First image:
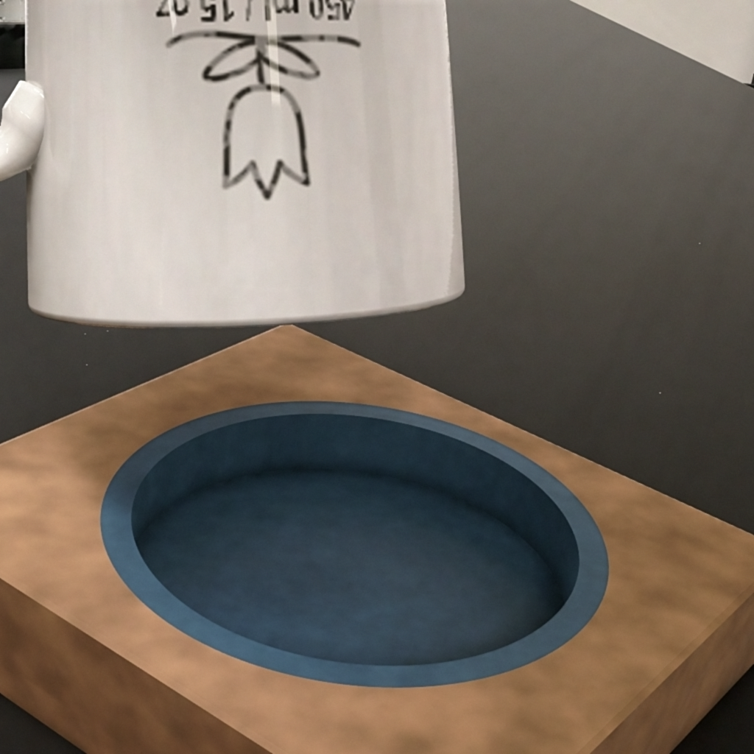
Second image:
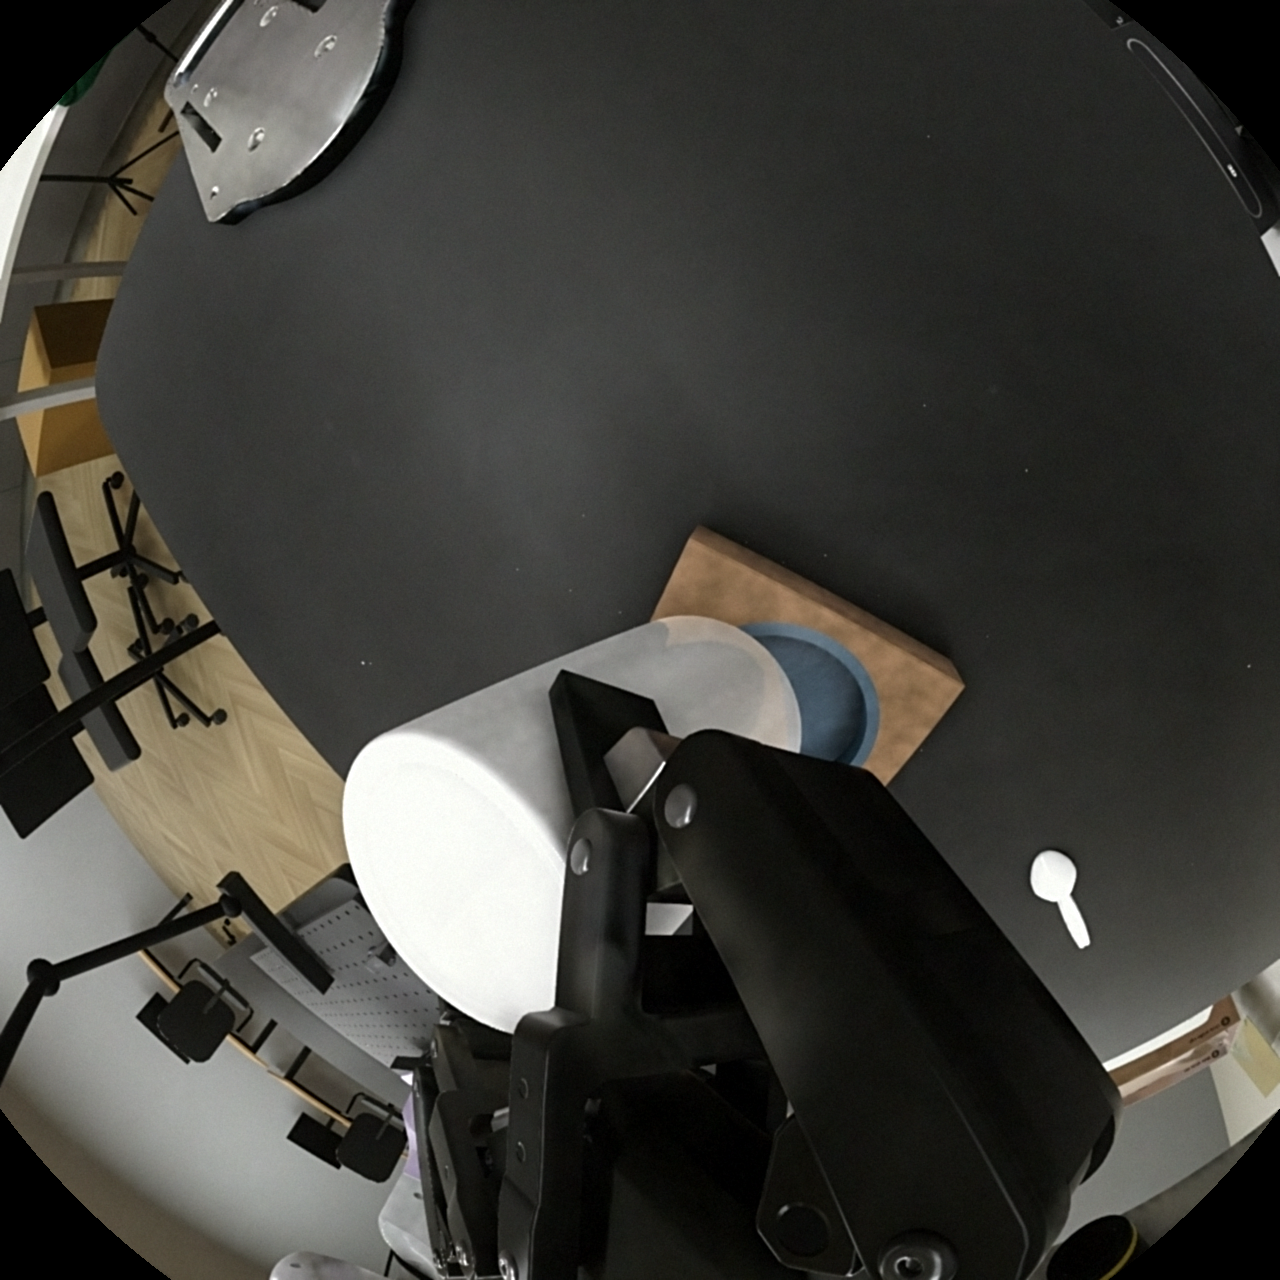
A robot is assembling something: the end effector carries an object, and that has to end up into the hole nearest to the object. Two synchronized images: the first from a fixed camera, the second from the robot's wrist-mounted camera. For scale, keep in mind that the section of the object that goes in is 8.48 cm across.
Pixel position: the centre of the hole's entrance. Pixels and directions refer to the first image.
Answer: (357, 524)

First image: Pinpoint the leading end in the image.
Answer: (249, 300)

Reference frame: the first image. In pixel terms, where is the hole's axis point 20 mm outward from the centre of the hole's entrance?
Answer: (370, 434)

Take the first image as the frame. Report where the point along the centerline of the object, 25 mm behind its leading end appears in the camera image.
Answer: (243, 172)

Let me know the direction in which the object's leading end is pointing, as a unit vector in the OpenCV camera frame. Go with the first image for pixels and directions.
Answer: [0.03, 0.98, 0.17]

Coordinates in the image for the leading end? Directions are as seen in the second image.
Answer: (691, 726)

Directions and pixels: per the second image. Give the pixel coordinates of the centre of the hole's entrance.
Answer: (770, 725)

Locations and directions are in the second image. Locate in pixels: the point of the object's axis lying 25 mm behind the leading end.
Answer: (665, 747)

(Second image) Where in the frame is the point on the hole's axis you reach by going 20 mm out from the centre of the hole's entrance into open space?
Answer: (768, 751)

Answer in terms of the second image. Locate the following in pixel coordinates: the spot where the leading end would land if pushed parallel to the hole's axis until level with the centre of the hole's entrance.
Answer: (703, 684)

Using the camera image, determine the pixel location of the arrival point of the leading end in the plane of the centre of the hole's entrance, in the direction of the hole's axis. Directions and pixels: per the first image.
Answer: (235, 447)

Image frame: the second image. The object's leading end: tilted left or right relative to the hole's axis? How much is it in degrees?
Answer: 13 deg right

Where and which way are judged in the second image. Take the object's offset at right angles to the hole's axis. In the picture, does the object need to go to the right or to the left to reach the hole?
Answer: It needs to go to the right.

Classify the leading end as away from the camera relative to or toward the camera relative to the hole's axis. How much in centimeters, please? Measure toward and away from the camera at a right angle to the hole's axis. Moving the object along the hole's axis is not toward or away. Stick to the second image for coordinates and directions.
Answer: 1.52 cm toward

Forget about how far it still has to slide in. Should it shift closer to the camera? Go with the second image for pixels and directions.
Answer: No

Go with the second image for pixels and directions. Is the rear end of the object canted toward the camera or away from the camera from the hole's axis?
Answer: Toward

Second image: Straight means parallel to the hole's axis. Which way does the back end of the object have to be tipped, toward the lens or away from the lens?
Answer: Away from the lens
